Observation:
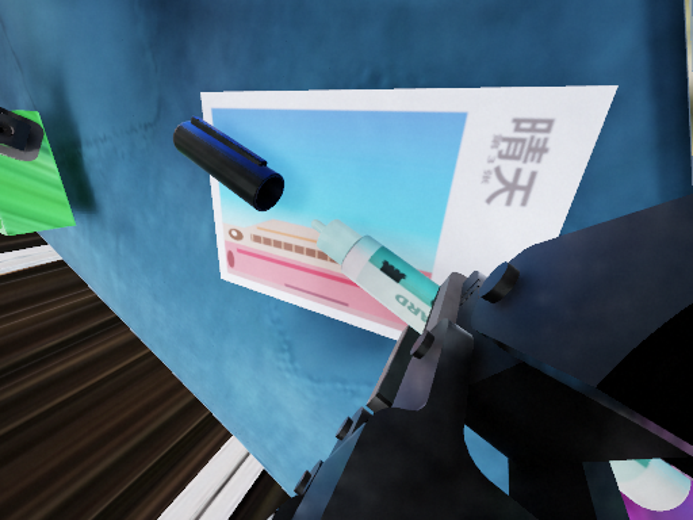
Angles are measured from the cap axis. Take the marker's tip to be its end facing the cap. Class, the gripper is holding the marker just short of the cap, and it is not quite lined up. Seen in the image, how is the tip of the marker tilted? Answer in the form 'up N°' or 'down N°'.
up 2°

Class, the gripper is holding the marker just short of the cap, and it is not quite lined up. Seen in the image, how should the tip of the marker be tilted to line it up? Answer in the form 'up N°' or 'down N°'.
down 2°

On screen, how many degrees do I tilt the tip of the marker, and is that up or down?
2°, down

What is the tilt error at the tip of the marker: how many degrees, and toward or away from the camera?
2° away from the camera

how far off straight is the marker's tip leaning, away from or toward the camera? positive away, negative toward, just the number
+2°

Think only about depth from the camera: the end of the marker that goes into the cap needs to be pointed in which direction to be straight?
Toward the camera
